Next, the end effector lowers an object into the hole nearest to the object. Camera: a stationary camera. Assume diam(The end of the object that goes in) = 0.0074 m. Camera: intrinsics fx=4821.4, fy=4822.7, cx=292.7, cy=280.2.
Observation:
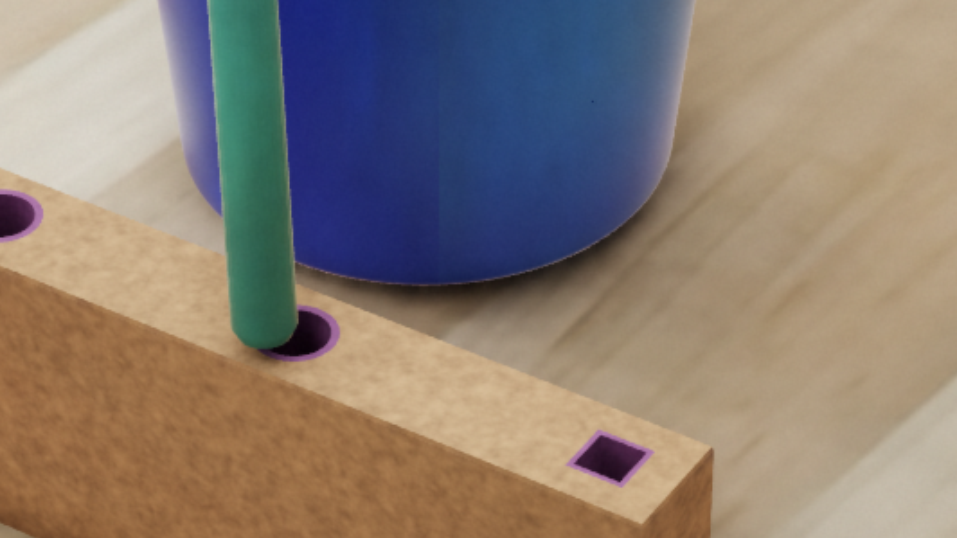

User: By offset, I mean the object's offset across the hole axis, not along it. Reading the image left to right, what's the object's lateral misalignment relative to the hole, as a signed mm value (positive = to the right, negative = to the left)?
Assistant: -3.2 mm

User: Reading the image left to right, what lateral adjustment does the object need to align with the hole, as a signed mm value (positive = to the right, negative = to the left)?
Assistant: +3.2 mm

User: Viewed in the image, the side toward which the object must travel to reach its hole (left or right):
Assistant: Right

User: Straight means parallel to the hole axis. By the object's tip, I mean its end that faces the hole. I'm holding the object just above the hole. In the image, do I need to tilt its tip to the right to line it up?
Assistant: No

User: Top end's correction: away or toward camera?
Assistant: toward

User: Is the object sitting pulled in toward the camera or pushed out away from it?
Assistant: Pulled in toward the camera, 1.8 mm.

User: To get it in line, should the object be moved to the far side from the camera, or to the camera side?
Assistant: To the far side from the camera, 1.8 mm.

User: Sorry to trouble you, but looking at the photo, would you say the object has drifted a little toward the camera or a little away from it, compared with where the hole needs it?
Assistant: toward
